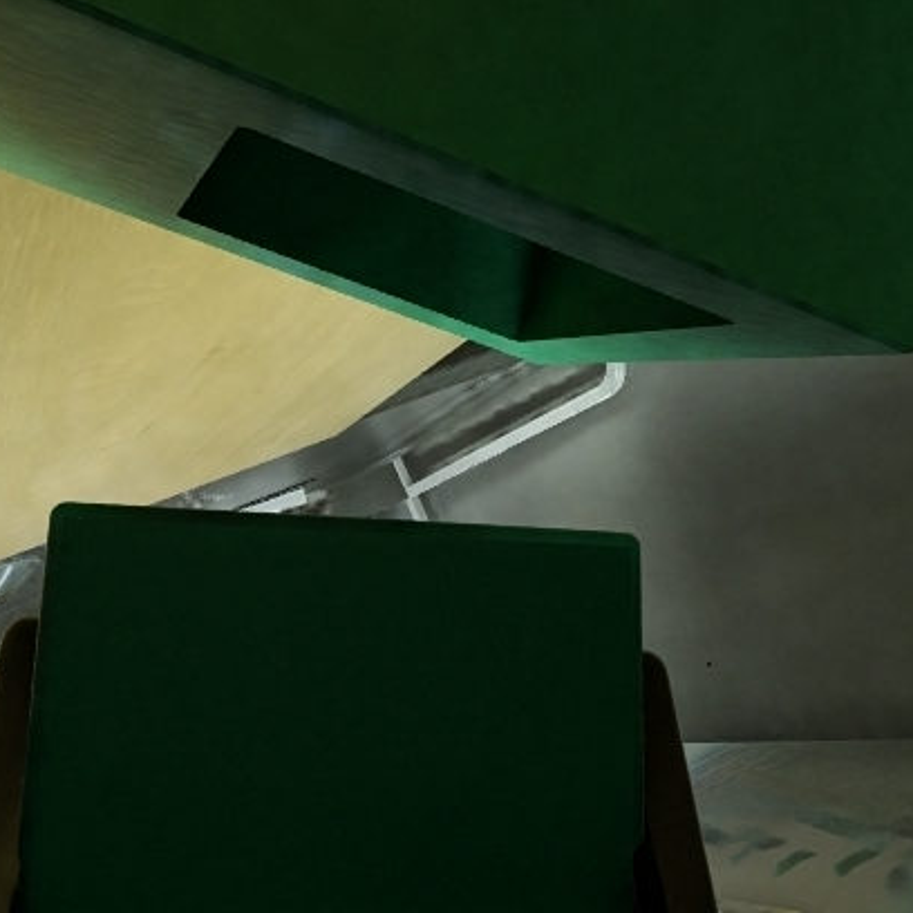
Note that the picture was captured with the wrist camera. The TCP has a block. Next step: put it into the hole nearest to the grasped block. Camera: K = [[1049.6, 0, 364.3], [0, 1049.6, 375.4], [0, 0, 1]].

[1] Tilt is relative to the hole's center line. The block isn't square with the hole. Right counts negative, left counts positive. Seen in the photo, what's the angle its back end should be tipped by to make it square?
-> 14°
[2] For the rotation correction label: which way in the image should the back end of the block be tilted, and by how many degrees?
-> Left, 14°
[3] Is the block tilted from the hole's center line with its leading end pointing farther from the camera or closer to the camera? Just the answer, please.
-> farther
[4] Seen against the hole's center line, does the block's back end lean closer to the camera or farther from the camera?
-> closer
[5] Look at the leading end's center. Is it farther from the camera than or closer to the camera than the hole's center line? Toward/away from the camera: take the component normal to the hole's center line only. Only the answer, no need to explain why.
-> closer
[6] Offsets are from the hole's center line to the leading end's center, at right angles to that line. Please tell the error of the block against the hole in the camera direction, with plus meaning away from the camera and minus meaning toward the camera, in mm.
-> -5 mm
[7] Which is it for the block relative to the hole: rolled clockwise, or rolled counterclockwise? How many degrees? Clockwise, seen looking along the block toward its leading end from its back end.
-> counterclockwise, 11 deg
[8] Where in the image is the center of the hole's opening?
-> (415, 261)
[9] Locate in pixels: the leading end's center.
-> (330, 531)
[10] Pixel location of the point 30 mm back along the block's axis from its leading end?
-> (314, 829)
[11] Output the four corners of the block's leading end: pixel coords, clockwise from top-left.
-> (49, 498), (649, 532), (502, 551), (114, 531)
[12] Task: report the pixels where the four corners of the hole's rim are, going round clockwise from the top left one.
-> (239, 123), (741, 324), (517, 342), (171, 214)
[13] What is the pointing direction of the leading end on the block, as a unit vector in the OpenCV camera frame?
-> [0.05, -0.98, 0.20]
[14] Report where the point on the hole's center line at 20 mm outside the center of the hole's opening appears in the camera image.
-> (363, 427)
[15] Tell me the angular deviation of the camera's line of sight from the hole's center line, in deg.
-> 78 deg
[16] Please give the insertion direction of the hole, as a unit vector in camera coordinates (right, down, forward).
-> [0.30, -0.95, 0.09]
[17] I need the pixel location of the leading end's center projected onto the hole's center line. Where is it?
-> (331, 528)
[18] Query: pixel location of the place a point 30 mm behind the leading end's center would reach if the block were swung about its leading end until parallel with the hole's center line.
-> (244, 807)
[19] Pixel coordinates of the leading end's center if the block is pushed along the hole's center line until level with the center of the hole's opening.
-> (417, 251)
